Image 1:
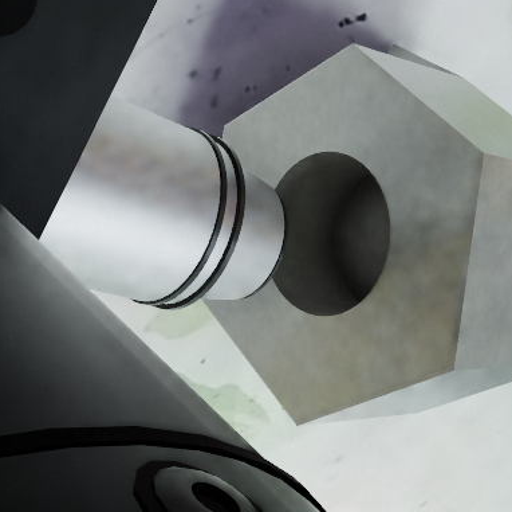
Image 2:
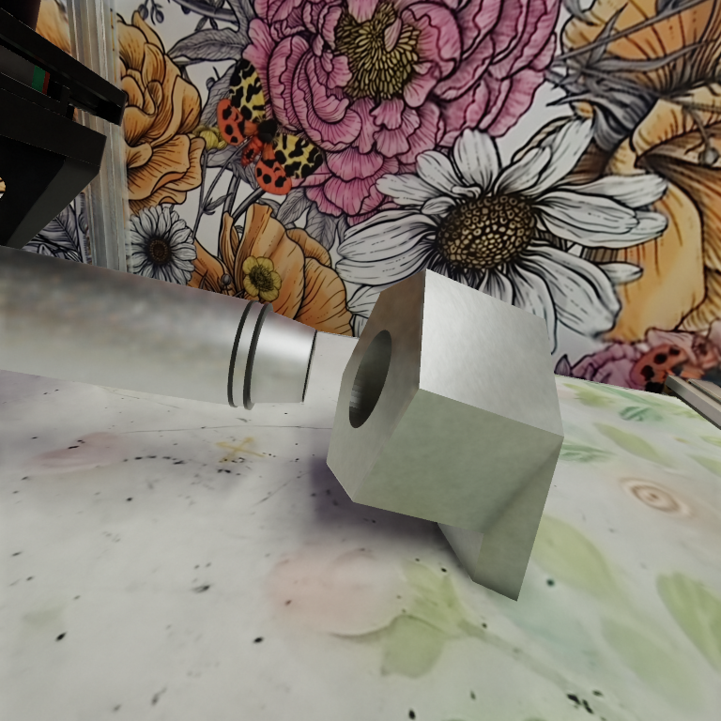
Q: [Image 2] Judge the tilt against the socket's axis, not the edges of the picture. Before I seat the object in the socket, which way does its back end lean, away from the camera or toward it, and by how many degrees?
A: Away from the camera, by 9 degrees.

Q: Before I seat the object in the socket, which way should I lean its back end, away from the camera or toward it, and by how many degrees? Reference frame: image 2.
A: Toward the camera, by 9 degrees.

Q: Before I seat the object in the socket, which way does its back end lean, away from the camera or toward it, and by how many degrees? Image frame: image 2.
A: Away from the camera, by 9 degrees.

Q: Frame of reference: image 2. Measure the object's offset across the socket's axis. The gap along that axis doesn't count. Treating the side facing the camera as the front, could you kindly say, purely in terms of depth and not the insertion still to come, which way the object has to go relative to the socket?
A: Toward the back

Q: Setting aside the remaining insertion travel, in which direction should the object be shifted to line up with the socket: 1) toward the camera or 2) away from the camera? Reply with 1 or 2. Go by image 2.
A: 2

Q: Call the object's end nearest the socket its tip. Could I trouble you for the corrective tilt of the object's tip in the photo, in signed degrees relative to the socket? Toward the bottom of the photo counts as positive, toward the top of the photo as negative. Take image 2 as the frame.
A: +7°

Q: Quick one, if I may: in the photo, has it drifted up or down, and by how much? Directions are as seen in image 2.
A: Down, 2 mm

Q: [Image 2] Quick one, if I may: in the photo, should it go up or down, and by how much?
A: Up, 2 mm
